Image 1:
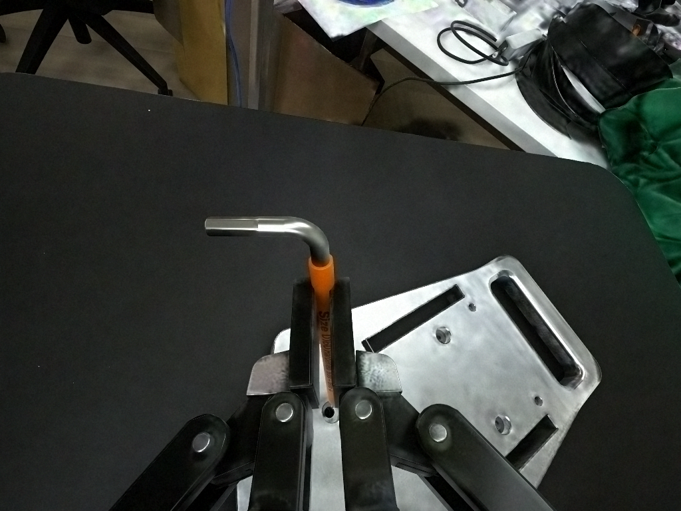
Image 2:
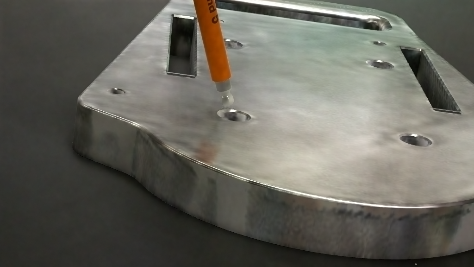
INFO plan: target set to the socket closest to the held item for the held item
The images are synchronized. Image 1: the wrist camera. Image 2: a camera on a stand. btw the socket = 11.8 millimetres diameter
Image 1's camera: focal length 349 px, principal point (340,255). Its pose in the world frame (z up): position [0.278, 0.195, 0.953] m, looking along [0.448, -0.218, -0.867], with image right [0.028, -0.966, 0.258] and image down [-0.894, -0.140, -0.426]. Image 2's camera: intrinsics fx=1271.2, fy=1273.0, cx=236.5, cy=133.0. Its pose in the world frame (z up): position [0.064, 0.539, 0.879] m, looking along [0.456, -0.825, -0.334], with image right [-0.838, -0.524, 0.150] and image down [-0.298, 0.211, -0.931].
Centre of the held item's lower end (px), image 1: (335,404)
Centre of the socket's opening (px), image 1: (331,411)
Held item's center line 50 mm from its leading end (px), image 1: (331,373)
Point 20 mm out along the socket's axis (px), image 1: (340,410)
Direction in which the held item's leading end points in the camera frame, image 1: [0.02, 0.64, 0.77]
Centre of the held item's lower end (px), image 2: (227,104)
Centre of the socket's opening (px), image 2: (233,115)
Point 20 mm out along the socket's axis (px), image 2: (241,65)
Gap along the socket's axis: 2.9 mm
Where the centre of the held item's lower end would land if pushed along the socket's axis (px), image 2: (226,111)
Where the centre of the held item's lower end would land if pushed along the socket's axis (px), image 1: (334,404)
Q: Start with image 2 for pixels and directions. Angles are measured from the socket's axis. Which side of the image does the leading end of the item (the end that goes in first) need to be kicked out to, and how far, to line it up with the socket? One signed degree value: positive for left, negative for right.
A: 20°
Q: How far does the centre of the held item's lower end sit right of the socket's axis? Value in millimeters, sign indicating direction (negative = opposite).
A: -3.0
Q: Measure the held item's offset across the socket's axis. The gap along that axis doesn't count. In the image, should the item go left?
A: No
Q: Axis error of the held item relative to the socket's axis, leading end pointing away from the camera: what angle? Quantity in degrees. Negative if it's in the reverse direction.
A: +8
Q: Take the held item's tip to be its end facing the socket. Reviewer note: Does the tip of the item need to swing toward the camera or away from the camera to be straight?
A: The tip needs to swing 8° toward the camera.
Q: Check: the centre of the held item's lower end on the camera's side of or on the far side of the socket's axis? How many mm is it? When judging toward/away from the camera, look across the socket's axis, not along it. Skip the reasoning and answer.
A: Far side, 3.1 mm
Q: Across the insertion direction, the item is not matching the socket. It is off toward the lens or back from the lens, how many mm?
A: Back from the lens, 3.1 mm.
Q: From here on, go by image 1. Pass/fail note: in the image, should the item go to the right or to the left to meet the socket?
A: To the left
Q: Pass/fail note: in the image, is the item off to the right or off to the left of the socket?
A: Off to the right
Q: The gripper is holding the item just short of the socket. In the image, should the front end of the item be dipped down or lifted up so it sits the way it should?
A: up
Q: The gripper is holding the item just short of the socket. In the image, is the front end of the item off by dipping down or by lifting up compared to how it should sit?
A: down
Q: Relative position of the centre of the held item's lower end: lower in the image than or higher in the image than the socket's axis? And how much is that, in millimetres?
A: Higher, 4.1 mm
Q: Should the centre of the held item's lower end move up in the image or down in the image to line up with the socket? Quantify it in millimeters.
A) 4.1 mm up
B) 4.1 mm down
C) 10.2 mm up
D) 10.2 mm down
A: B
